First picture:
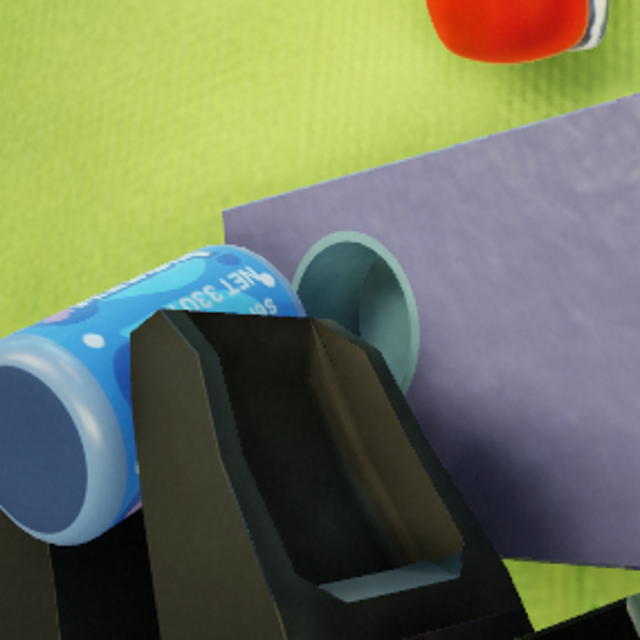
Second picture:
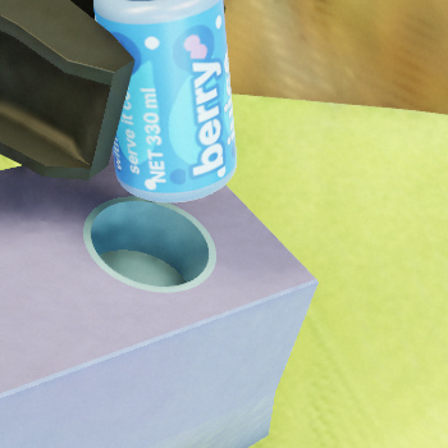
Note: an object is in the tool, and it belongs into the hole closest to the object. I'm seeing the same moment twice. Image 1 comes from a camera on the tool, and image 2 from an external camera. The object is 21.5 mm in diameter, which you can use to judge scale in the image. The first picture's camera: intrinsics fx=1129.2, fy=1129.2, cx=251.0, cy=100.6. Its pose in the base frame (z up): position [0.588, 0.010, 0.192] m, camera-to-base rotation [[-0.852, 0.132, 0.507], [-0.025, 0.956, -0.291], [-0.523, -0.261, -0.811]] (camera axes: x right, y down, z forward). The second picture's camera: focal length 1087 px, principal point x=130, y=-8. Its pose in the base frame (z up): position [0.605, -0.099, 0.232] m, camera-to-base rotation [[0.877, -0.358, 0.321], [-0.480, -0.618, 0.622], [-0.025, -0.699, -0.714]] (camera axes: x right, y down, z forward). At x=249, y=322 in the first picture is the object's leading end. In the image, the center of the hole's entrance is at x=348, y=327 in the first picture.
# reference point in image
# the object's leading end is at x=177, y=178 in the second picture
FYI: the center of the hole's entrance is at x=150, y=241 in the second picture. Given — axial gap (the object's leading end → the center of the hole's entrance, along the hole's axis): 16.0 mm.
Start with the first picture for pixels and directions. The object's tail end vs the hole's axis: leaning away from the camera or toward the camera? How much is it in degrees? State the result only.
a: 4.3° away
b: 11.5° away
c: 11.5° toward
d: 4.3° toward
c
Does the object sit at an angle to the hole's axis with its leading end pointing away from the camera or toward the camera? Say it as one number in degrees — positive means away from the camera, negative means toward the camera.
+11.5
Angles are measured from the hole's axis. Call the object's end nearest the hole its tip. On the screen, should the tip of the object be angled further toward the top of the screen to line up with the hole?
No
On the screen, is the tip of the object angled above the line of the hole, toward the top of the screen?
Yes
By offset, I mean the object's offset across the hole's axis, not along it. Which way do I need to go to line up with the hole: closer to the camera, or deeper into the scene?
Closer to the camera.
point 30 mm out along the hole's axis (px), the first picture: x=159, y=342
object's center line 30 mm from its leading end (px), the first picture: x=77, y=422
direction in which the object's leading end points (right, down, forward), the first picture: [0.59, -0.18, 0.79]
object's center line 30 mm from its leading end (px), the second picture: x=159, y=21
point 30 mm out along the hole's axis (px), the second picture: x=187, y=110
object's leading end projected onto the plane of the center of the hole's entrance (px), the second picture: x=157, y=246
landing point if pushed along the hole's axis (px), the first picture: x=344, y=315
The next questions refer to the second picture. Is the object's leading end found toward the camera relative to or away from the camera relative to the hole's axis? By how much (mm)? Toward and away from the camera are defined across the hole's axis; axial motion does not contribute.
toward, 0.6 mm
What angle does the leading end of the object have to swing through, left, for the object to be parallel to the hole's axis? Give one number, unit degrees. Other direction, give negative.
+19.8
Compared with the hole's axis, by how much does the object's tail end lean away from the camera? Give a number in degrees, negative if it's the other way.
+5.1
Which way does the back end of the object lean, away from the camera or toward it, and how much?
Away from the camera, 5.1 degrees.
